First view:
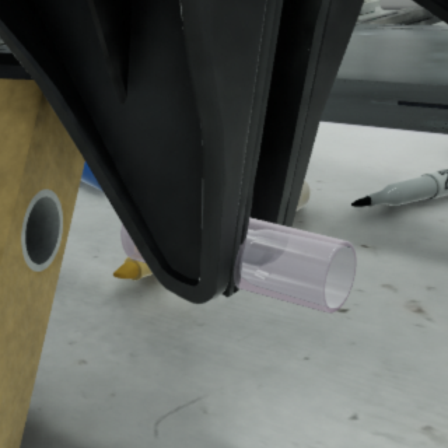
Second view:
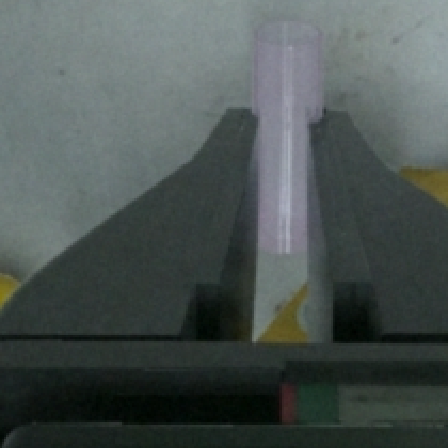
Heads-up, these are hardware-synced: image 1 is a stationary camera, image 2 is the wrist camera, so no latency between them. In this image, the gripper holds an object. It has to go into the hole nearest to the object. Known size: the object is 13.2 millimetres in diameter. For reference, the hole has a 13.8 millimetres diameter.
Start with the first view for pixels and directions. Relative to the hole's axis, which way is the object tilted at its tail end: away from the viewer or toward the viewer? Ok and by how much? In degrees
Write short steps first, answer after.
If it were straight, the object would be seen about 69° from end-on
It's seen about 52° from end-on
Its tail end leans 69 - 52 = 17° toward the viewer, so its leading end points away from the viewer
Answer: 17 degrees toward
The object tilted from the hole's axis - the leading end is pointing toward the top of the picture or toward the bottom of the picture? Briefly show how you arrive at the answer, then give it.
Leading end at (142, 227)
30 mm back along its center line: (282, 263)
If it were straight, that would be at (301, 247)
The difference has a component of 18.1 px toward the bottom of the picture
At about 5.88 px/mm, that's 18.1 / 5.88 = 3.1 mm
Its tail end leans asin(3.1 / 30) = 6° that way, so its leading end points toward the top of the picture
Answer: up
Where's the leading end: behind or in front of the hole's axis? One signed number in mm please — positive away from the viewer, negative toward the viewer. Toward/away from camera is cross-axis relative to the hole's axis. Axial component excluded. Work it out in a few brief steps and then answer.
The first view: leading end at (142, 227), hole at (43, 230)
The second view: leading end at (285, 234), hole at (337, 306)
Let g be the gap along the axis, d the offset away from the first view's camera, and s the offset downward in the first view
s ≈ -3.3 mm
In the first view it looks 18.9 mm out along the axis: 0.87 g + 0.49 d + 0.01 s = 18.9
In the second view it looks -4.8 mm across the axis (right is positive): -0.85 d + 0.53 s = -4.8
Solving: g = 19.7 mm, d = 3.6 mm
Answer: 3.6
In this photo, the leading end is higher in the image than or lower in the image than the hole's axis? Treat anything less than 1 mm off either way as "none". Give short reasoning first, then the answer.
Leading end at (142, 227), hole at (43, 230)
Gap along the axis ≈ 19.7 mm
Pushed straight in, it lands at (53, 215)
Its miss has a component of 16.1 px toward the top of the picture
Scale that way ≈ 4.91 px/mm
Offset = 16.1 / 4.91 = 3.3 mm
Answer: higher
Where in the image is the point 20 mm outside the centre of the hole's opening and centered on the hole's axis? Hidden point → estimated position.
(134, 243)
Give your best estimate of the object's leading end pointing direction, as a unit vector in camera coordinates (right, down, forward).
[-0.70, -0.20, 0.68]
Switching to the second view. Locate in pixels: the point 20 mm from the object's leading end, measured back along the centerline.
(286, 138)
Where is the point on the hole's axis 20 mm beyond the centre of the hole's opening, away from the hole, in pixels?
(309, 222)
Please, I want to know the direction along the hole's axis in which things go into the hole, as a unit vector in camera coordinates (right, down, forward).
[0.27, 0.87, 0.42]
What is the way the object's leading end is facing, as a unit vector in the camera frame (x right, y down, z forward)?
[-0.03, 0.90, 0.44]
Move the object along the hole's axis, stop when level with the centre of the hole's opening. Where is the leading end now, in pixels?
(315, 317)
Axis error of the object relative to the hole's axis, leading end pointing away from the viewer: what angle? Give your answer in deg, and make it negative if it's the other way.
4
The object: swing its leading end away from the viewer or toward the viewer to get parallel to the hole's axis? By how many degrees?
4 degrees toward
